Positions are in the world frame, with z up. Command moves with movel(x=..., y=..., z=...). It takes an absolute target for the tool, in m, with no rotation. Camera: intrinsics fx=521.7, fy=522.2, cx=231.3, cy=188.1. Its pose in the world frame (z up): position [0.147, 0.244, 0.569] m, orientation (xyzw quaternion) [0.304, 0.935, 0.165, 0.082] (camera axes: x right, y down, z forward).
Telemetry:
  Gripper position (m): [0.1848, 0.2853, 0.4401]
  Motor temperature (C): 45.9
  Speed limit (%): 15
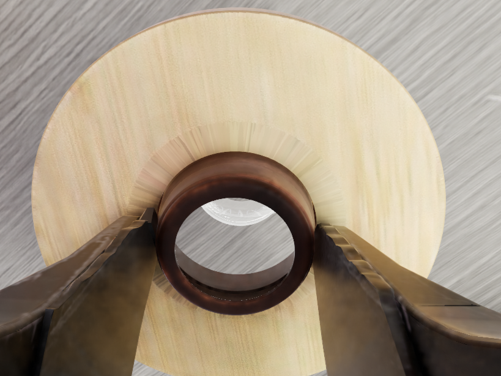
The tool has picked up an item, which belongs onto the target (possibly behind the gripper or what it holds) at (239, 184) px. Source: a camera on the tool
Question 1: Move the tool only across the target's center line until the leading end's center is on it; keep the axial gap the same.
movel(x=0.1850, y=0.2854, z=0.4401)
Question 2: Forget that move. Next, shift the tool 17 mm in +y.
movel(x=0.1848, y=0.3023, z=0.4401)
